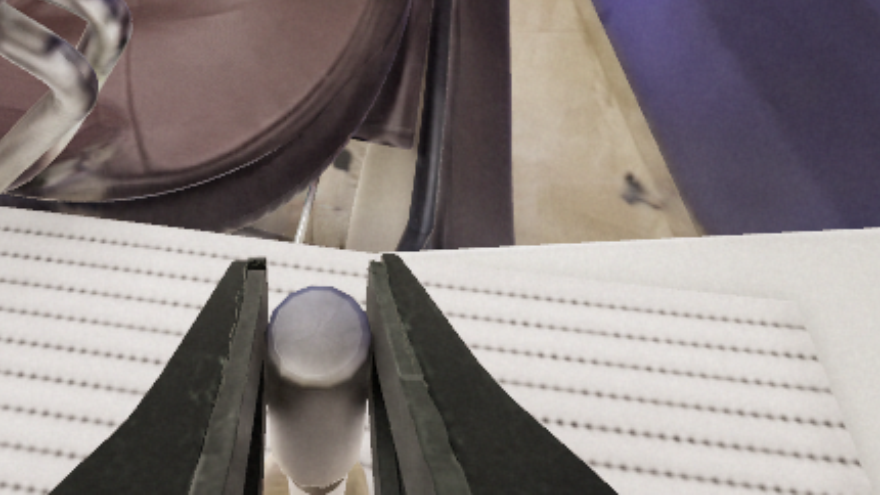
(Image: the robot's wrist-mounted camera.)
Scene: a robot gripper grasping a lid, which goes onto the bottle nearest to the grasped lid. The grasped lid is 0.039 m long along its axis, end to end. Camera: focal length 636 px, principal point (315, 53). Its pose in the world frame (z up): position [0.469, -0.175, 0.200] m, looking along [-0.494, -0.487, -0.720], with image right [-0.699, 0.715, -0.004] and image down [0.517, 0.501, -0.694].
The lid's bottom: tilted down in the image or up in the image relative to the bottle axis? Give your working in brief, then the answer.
Bottom at (316, 435)
30 mm back along its center line: (318, 359)
If it were straight, that would be at (315, 377)
The difference has a component of 18.1 px up in the image
At about 7.85 px/mm, that's 18.1 / 7.85 = 2.3 mm
Its top leans asin(2.3 / 30) = 4° that way, so its bottom points down in the image
Answer: down
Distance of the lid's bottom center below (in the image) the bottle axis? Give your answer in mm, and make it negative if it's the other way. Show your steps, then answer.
Bottom at (316, 435), bottle at (317, 456)
Gap along the axis ≈ 14.0 mm
Pushed straight on, it lands at (316, 455)
Its miss has a component of 1.0 px up in the image
Scale that way ≈ 6.3 px/mm
Offset = 1.0 / 6.3 = 0.2 mm
Answer: -0.2
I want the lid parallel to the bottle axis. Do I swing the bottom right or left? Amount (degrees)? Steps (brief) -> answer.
Bottom at (316, 435)
30 mm back along its center line: (318, 359)
If it were straight, that would be at (315, 377)
The difference has a component of 2.5 px right
At about 7.38 px/mm, that's 2.5 / 7.38 = 0.3 mm
Its top leans asin(0.3 / 30) = 1° that way, so its bottom points left
Answer: 1° right
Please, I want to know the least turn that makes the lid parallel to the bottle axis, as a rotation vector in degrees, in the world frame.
[-3, 4, 0]
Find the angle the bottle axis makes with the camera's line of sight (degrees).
12
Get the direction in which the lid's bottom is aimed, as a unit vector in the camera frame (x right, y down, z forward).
[-0.01, 0.75, 0.66]
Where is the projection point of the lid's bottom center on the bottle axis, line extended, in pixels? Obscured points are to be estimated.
(317, 436)
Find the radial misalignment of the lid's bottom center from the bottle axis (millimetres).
0.2
